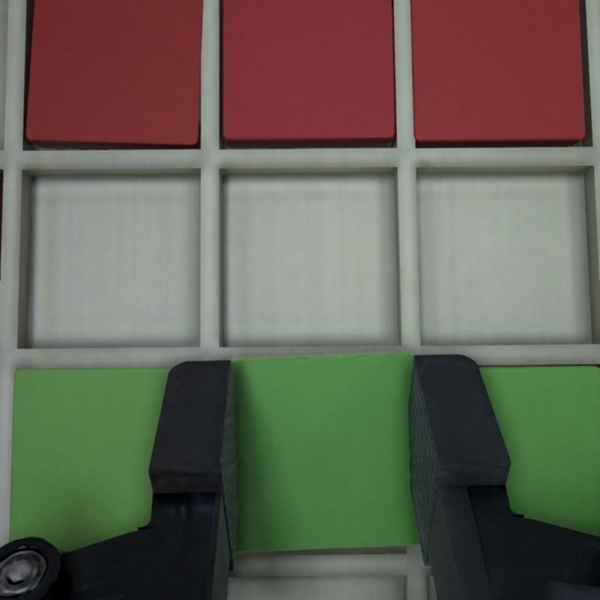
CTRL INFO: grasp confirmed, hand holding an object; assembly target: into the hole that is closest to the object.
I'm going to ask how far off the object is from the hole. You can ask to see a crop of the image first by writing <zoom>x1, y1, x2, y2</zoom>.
<zoom>200, 230, 570, 600</zoom>
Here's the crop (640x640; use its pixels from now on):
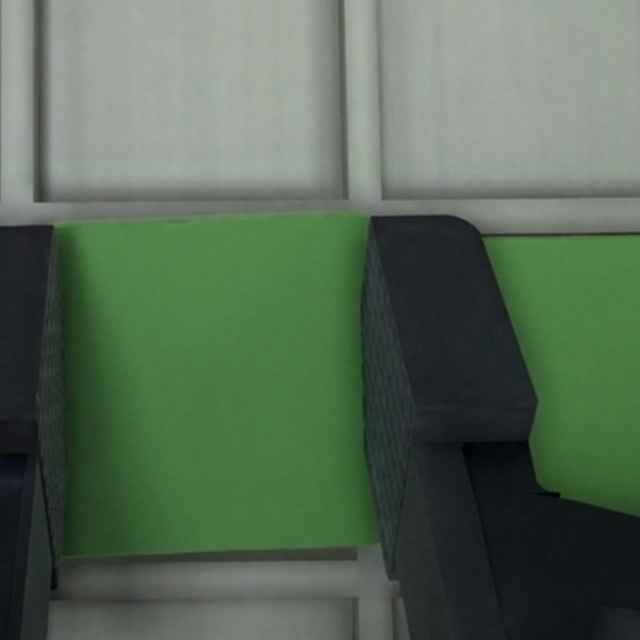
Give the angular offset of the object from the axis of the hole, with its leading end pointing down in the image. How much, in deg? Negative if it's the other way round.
-5.7
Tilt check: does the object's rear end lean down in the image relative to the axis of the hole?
yes
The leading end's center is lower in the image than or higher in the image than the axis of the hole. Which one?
higher
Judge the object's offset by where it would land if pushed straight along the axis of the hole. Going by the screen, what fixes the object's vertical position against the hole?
Bring it lower
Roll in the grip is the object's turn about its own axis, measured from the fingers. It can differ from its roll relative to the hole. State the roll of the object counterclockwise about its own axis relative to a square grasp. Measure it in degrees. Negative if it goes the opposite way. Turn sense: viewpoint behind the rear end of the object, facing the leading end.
0.7
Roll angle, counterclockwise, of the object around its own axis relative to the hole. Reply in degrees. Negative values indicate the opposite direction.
1.7
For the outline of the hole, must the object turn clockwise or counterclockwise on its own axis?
clockwise
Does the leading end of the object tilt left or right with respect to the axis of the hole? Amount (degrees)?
left, 0.1°
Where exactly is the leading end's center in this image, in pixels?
(211, 375)
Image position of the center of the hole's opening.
(193, 397)
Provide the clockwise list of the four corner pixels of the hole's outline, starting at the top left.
(32, 235), (351, 233), (358, 562), (31, 565)
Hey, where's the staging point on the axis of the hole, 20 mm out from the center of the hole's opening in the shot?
(199, 440)
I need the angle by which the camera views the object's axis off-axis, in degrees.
12.9°
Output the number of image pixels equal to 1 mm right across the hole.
12.1
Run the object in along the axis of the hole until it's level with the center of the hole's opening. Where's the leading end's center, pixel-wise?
(210, 370)
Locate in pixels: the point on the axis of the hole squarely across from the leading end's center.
(194, 402)
